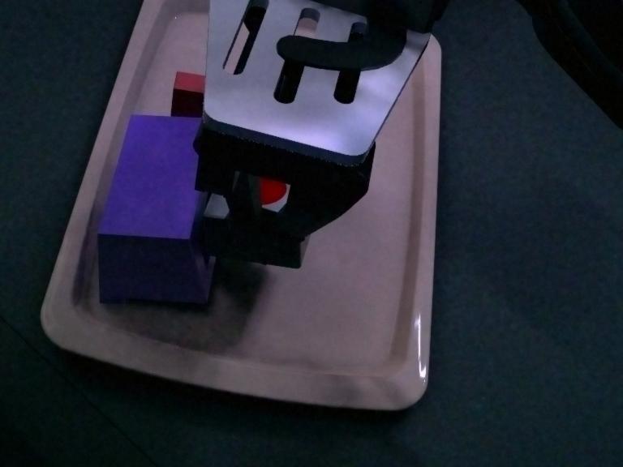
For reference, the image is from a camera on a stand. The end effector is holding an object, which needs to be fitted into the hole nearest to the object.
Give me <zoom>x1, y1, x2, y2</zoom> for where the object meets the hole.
<zoom>110, 120, 320, 330</zoom>
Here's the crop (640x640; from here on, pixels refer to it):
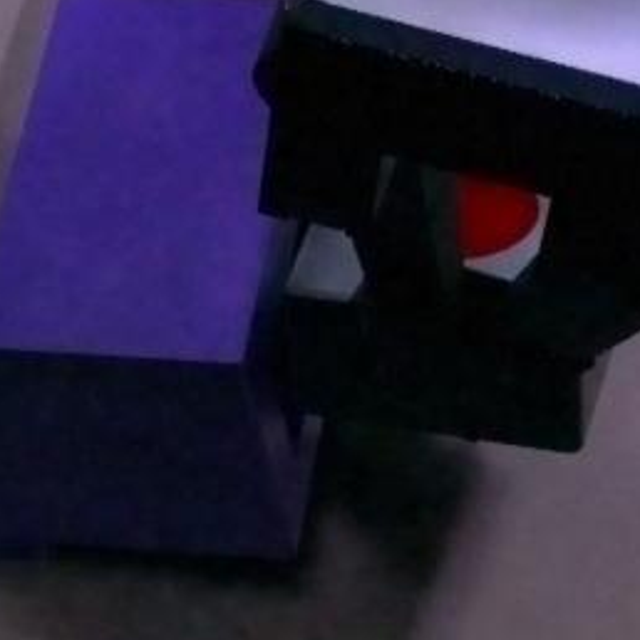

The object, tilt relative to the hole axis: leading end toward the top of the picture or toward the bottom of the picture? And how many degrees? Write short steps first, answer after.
Leading end at [325, 257]
20 mm back along its center line: [481, 275]
If it were straight, that would be at [483, 266]
The difference has a component of 8.8 px toward the bottom of the picture
At about 8.0 px/mm, that's 8.8 / 8.0 = 1.1 mm
Its tail end leans asin(1.1 / 20) = 3° that way, so its leading end points toward the top of the picture
=> 3° up

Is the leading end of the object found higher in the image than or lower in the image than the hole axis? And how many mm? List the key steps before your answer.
Leading end at [325, 257], hole at [308, 286]
Gap along the axis ≈ 1.3 mm
Pushed straight in, it lands at [315, 256]
Its miss has a component of 30.3 px toward the top of the picture
Scale that way ≈ 7.98 px/mm
Offset = 30.3 / 7.98 = 3.8 mm
=> 3.8 mm higher

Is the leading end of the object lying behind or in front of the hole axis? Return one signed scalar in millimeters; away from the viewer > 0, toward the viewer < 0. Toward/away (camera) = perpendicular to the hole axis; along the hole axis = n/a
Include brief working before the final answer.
Leading end at [325, 257], hole at [308, 286]
Gap along the axis ≈ 1.3 mm
Pushed straight in, it lands at [315, 256]
Its miss has a component of 5.5 px away from the viewer
Scale that way ≈ 1.65 px/mm
Offset = 5.5 / 1.65 = 3.3 mm
=> 3.3

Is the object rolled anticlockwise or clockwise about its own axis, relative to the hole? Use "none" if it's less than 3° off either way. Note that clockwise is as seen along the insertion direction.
Clockwise

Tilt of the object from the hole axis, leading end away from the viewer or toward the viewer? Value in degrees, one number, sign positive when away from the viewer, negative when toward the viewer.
2

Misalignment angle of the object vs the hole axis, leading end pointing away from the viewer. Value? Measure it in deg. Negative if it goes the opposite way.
2

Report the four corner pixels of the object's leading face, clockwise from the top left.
[356, 105], [367, 227], [293, 415], [279, 290]

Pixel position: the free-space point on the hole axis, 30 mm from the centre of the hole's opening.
[547, 300]
